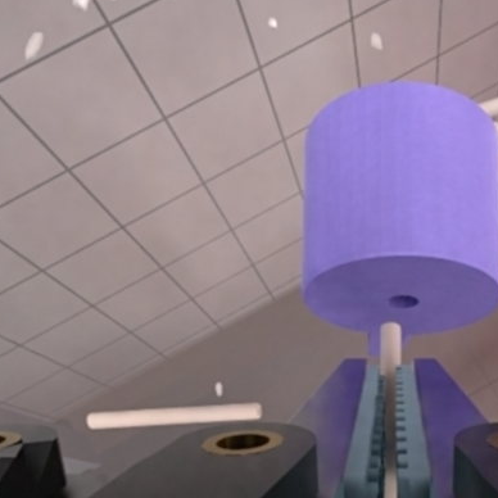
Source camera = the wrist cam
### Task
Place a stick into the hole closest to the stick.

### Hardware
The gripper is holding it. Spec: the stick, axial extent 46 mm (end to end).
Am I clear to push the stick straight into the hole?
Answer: Not yet. Tilt the stick's back end 5° further from the camera, pivoting on its leading end. Shift the stick 3 mm to the right. Then slide it straight in.
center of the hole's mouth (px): (403, 301)
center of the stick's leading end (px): (390, 325)
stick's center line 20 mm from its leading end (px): (391, 416)
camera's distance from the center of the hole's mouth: 12.9 cm
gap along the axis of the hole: 5 mm
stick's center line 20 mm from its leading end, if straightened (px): (390, 418)
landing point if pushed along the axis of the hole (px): (390, 301)
